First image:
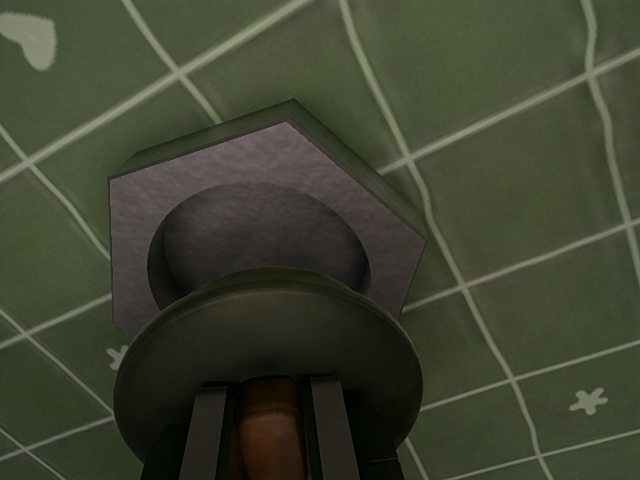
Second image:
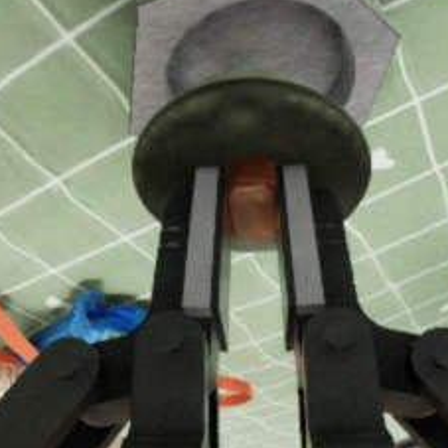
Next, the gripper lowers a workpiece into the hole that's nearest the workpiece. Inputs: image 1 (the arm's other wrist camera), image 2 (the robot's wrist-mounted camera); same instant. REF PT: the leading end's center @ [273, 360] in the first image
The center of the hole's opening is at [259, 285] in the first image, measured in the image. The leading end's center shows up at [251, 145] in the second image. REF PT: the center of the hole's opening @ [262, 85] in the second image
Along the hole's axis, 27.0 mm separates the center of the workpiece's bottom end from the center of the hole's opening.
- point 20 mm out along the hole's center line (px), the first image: [246, 335]
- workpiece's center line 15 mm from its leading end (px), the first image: [274, 416]
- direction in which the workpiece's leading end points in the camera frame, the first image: [-0.10, -0.49, 0.87]
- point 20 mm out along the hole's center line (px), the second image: [273, 127]
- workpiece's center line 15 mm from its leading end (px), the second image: [251, 187]
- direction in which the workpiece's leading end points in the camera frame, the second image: [-0.05, -0.67, 0.75]
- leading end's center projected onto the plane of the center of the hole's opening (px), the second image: [239, 85]
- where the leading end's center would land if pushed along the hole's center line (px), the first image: [285, 287]

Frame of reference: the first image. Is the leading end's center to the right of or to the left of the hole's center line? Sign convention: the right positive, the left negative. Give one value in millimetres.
6.9

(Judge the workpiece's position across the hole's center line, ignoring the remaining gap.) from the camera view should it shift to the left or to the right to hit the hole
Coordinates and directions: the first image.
to the left

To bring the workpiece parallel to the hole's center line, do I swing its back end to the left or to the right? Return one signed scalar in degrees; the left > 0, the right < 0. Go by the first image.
7

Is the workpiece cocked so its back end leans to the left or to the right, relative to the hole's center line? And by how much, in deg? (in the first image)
7° right

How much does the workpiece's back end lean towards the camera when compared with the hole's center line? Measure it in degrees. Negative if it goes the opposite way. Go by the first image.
2

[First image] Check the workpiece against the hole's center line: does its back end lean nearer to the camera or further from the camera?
nearer

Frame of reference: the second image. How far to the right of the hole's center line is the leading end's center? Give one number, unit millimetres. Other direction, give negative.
-6.8

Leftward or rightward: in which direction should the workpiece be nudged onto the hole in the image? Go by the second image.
Rightward

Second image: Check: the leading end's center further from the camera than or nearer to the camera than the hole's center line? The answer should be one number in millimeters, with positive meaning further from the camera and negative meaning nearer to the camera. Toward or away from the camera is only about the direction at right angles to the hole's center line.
-1.8

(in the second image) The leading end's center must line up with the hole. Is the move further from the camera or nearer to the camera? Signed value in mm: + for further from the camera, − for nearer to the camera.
1.8

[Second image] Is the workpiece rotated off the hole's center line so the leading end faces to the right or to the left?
right
